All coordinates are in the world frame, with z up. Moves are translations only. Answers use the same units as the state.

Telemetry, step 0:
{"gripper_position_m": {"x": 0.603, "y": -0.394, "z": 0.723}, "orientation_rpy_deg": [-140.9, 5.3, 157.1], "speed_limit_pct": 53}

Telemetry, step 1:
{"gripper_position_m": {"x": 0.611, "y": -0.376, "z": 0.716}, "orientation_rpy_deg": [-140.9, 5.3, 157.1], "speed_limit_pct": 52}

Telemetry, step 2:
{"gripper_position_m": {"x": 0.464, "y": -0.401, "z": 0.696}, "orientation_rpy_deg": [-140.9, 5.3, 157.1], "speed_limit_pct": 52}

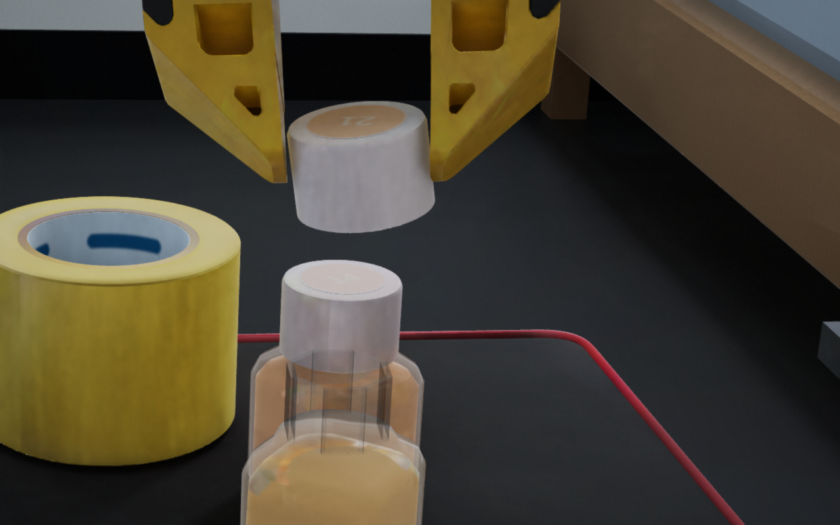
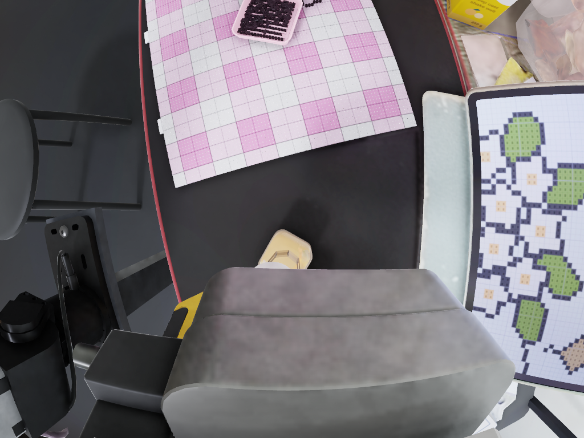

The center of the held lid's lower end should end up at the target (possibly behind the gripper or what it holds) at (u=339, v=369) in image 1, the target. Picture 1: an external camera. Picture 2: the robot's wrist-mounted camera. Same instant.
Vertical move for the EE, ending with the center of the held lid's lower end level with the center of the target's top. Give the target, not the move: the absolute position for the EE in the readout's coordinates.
{"x": 0.464, "y": -0.401, "z": 0.660}
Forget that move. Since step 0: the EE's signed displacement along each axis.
{"x": -0.139, "y": -0.007, "z": -0.027}
